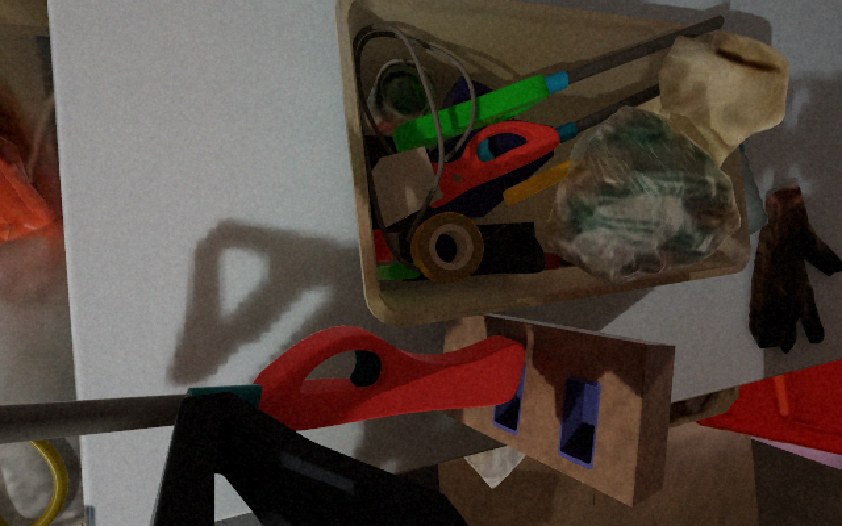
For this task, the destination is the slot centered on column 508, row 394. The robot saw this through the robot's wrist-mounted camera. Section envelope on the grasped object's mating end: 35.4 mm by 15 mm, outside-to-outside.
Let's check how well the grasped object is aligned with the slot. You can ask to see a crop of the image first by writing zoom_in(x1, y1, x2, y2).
zoom_in(310, 260, 560, 510)
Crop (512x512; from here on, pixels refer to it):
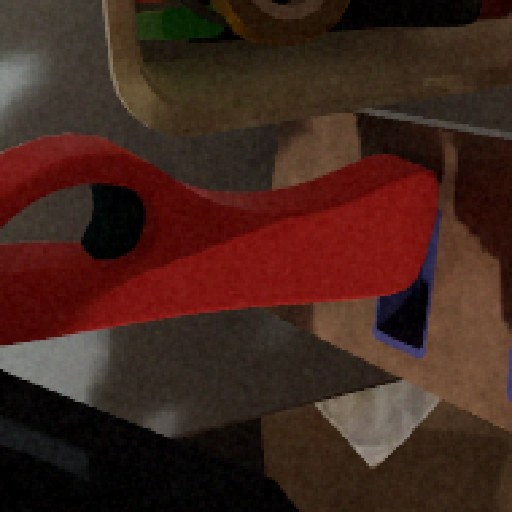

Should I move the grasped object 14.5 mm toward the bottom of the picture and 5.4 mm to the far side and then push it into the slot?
No. Turn the grasped object 7° counterclockwise, as seen from its tail end. Then make that move, and push it straight in.

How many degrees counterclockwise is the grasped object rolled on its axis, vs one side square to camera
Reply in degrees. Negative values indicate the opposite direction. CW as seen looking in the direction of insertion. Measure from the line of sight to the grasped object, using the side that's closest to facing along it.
-24
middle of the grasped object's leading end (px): [413, 220]
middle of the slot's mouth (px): [406, 274]
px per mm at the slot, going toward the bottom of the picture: 3.7
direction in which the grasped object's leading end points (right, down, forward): [0.76, 0.14, 0.64]
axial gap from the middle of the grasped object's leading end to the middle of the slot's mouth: 0.2 mm
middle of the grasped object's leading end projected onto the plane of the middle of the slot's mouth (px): [414, 220]
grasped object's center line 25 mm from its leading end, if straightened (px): [356, 222]
